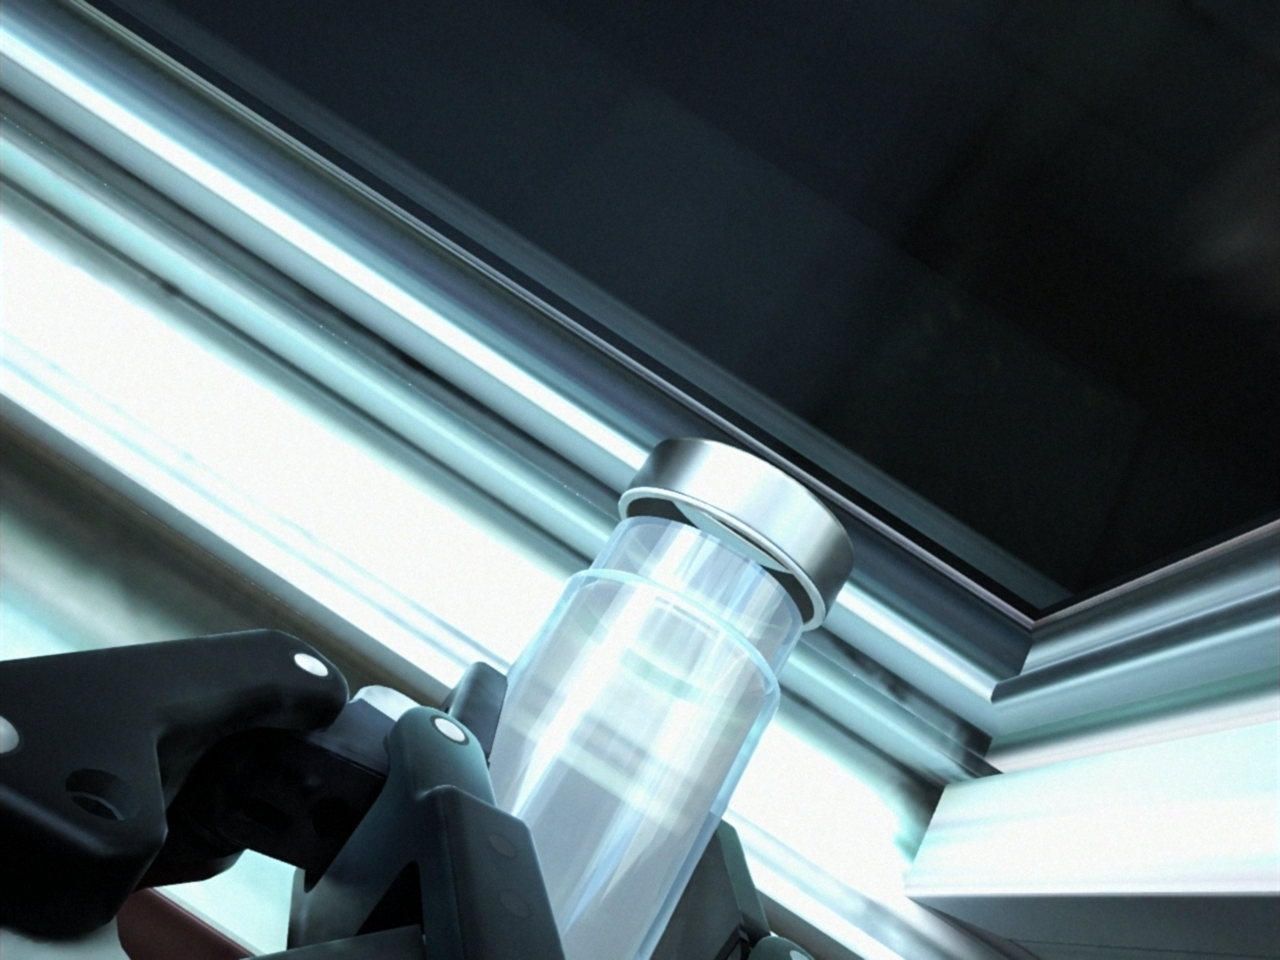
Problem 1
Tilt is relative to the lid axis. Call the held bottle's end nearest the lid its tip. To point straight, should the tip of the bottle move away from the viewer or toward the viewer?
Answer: toward
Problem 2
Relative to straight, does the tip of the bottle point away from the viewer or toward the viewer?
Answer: away
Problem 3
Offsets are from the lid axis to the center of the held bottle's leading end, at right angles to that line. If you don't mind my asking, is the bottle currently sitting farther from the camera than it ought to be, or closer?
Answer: closer
